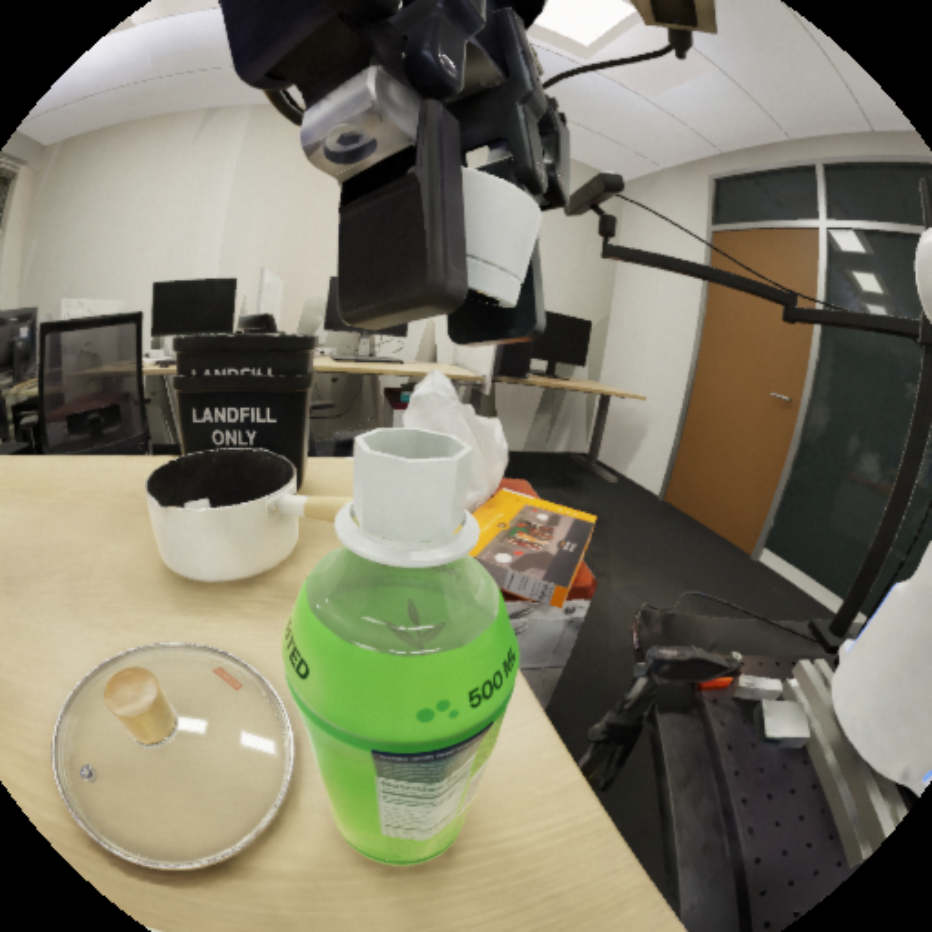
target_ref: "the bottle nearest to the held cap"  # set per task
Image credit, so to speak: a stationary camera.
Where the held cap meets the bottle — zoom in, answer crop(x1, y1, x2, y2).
crop(250, 190, 640, 580)
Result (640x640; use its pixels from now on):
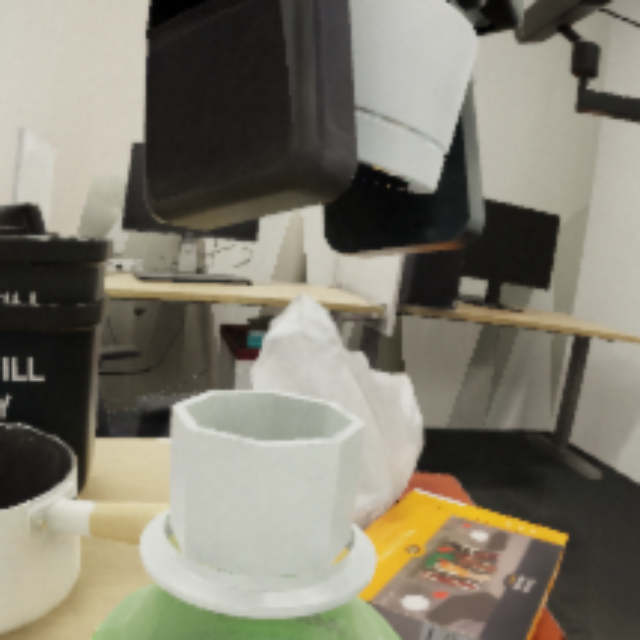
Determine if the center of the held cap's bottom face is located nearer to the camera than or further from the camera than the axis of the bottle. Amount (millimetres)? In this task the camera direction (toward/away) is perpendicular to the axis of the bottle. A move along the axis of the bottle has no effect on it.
further, 0.7 mm
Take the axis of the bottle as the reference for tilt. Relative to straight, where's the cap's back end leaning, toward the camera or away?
It's leaning toward the camera.
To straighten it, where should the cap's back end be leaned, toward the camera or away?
It should be leaned away from the camera.
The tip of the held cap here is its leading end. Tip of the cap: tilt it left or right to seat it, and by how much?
Right by 9°
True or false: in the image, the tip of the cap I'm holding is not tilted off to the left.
False
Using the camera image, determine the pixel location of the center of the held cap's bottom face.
(314, 160)
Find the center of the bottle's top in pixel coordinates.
(267, 413)
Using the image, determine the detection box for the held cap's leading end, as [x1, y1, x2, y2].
[193, 127, 433, 196]
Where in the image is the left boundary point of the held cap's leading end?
(194, 131)
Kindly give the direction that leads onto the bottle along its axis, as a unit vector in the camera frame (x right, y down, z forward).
[-0.12, 0.94, 0.32]
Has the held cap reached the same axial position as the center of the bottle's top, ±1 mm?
no
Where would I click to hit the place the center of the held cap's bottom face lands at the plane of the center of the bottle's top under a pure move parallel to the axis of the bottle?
(285, 413)
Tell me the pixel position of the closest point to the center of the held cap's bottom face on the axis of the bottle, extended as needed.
(295, 158)
